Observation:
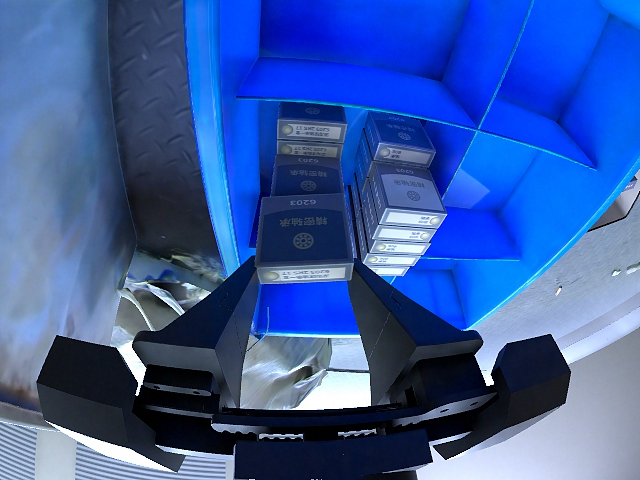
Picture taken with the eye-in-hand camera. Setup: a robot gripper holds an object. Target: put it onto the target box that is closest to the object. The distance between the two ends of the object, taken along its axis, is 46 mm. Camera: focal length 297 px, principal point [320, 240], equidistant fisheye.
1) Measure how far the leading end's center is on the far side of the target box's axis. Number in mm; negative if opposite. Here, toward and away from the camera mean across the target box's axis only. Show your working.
Leading end at [303, 204], target box at [309, 148]
Gap along the axis ≈ 51.5 mm
Pushed straight on, it lands at [303, 150]
Its miss has a component of 2.4 px away from the camera
Scale that way ≈ 1.18 px/mm
Offset = 2.4 / 1.18 = 2.0 mm
Final answer: 2.0
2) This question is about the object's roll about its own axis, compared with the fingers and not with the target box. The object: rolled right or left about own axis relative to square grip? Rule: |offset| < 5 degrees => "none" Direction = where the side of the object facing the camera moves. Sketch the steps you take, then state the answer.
Across its leading end, its midline runs from [263, 206] to [343, 203]
Square in the fingers, that would run from [263, 203] to [343, 206]
So it's rolled about 7° left
Final answer: Left
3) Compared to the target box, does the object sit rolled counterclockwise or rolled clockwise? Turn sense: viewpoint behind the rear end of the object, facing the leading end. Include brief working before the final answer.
Across its leading end, its midline runs from [263, 206] to [343, 203]
Matched to the target box, that would run from [263, 202] to [343, 206]
So it's rolled about 8° counterclockwise
Final answer: Counterclockwise
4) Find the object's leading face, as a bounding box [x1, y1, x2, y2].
[261, 192, 344, 216]
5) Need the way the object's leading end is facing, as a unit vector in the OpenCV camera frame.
[-0.05, -0.79, 0.61]
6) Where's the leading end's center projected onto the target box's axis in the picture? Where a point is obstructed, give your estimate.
[311, 202]
